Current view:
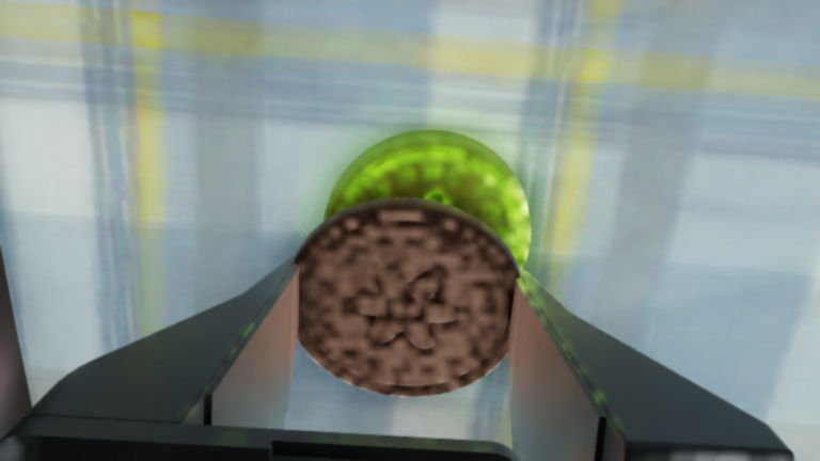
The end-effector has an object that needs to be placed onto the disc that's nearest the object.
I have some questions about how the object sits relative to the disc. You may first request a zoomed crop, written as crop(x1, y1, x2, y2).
crop(180, 21, 620, 461)
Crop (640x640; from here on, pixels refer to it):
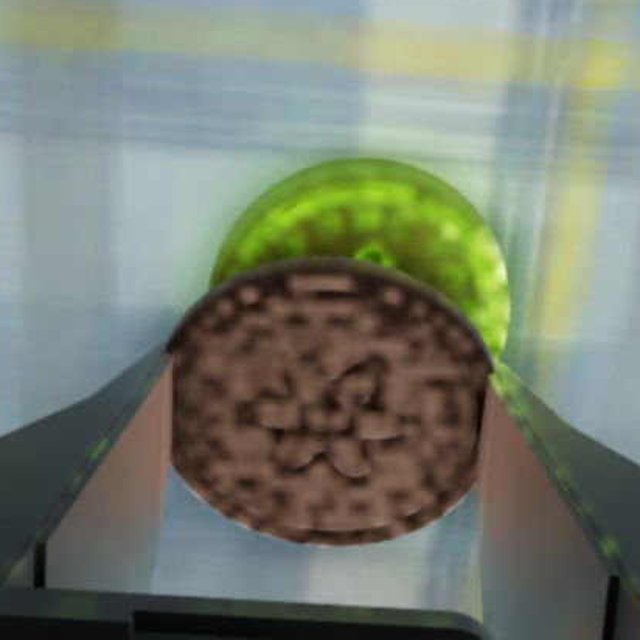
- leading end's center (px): (327, 395)
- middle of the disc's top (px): (359, 323)
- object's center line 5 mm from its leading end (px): (326, 414)
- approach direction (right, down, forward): [0.02, -0.45, 0.89]
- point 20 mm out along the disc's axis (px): (358, 394)
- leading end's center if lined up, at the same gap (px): (358, 358)
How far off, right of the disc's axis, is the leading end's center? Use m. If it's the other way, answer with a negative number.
-0.0042
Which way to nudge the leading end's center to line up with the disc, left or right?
right
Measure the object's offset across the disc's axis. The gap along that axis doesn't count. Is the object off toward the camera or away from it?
away
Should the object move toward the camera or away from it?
toward
